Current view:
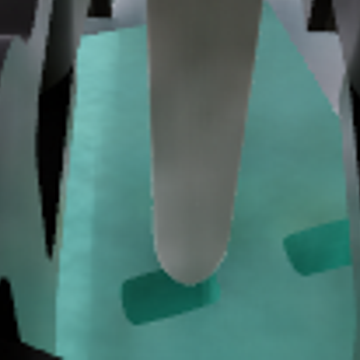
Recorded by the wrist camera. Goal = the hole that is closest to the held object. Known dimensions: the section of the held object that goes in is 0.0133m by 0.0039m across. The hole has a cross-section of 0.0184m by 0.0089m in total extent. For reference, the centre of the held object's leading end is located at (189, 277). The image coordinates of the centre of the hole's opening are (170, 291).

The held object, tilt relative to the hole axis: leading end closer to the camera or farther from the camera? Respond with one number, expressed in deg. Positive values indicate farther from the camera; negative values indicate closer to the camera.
-2

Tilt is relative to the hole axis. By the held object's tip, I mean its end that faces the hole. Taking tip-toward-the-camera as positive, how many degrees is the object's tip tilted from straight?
2 degrees

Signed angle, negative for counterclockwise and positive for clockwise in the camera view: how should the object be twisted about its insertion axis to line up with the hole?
-15°

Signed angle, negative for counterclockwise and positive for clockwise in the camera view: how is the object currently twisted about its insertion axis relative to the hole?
15°

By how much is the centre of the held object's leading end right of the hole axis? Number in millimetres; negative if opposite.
+3.2

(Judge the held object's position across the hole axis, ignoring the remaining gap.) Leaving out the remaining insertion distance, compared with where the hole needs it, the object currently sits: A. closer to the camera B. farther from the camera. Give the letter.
A

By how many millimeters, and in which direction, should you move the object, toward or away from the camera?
4.5 mm away from the camera
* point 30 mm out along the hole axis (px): (174, 189)
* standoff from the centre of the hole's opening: 12.6 mm
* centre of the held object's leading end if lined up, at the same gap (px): (171, 251)
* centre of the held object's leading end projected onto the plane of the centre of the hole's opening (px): (186, 317)
